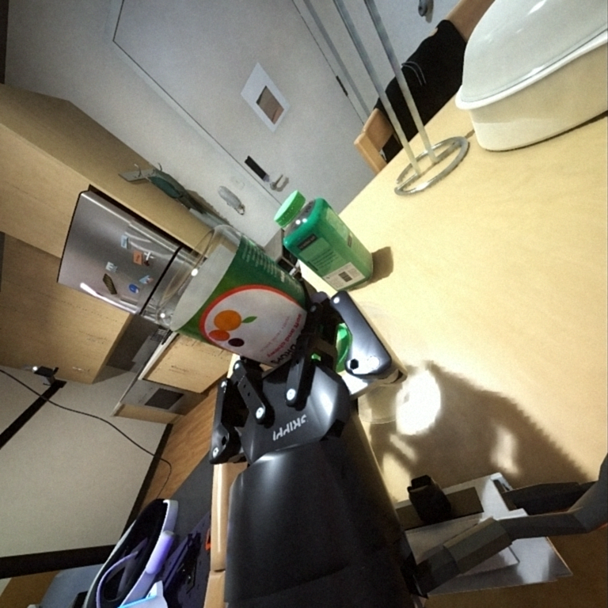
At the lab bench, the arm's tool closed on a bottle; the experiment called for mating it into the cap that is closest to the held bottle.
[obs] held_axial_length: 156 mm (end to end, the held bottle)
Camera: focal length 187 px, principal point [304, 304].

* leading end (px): [322, 346]
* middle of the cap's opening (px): [329, 344]
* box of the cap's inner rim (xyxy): [313, 324, 348, 367]
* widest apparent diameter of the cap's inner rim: 46 px
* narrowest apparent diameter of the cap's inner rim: 32 px
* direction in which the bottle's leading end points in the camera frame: [0.64, 0.48, 0.61]
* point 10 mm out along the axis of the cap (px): [323, 341]
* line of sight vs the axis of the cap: 47°
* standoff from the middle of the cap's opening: 11 mm
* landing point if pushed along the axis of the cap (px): [328, 350]
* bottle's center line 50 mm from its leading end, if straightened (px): [290, 328]
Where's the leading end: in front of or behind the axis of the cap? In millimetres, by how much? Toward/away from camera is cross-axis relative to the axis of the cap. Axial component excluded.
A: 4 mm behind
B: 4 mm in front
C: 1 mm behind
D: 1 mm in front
B
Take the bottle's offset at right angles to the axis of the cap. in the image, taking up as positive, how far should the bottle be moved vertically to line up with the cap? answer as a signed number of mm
+6 mm
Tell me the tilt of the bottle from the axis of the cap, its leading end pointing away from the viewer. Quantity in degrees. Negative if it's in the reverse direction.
+8
